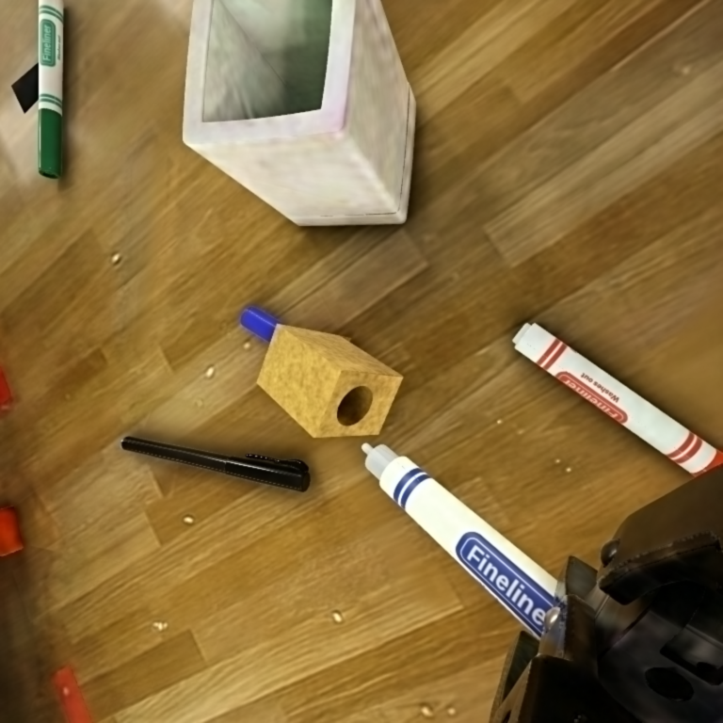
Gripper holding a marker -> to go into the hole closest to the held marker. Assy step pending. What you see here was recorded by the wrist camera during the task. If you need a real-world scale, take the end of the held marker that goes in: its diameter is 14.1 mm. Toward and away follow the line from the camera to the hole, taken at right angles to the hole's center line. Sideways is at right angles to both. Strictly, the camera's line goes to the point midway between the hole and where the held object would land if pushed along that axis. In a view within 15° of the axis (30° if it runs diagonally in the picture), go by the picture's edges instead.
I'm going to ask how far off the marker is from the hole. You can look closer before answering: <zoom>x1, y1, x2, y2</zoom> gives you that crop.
<zoom>260, 360, 480, 580</zoom>
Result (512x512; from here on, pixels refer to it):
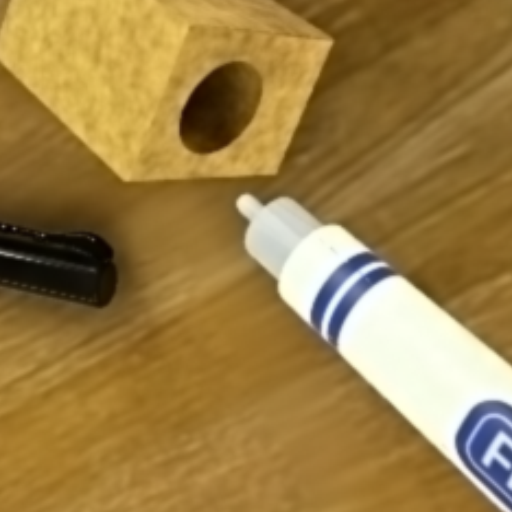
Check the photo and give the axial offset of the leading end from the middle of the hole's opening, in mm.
18.2 mm
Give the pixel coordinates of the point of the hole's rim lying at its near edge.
x=196, y=85
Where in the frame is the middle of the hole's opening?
x=222, y=108
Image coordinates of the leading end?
x=240, y=198
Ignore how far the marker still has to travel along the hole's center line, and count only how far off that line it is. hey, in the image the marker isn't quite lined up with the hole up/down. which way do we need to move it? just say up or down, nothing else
up
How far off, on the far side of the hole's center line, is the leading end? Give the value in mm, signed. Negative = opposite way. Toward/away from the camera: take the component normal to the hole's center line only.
-4.3
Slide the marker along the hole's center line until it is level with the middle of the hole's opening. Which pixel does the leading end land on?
x=175, y=142
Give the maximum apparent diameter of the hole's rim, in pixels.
106 px
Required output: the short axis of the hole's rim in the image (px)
65 px
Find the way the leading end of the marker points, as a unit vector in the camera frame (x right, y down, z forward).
[-0.62, -0.42, 0.66]
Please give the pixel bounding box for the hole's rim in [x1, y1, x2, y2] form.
[179, 61, 262, 154]
